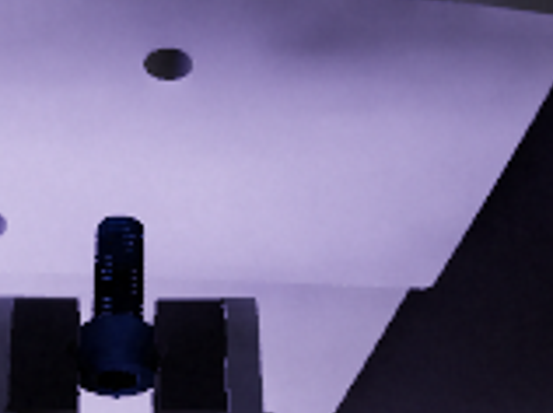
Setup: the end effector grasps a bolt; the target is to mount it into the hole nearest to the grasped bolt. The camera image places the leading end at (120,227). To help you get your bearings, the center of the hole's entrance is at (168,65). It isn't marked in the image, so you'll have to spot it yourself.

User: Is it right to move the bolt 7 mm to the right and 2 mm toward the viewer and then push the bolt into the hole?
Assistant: No. Tilt the bolt's back end 5° away from the viewer, pivoting on its leading end. Then make that move, and push it straight in.
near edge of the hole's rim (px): (169,48)
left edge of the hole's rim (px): (144,63)
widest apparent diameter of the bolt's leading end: 49 px
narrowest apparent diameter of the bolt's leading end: 29 px
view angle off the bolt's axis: 54°
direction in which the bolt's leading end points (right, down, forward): [-0.01, -0.83, 0.55]
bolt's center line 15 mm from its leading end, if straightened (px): (115,309)
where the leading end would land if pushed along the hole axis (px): (130,70)
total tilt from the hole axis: 5°
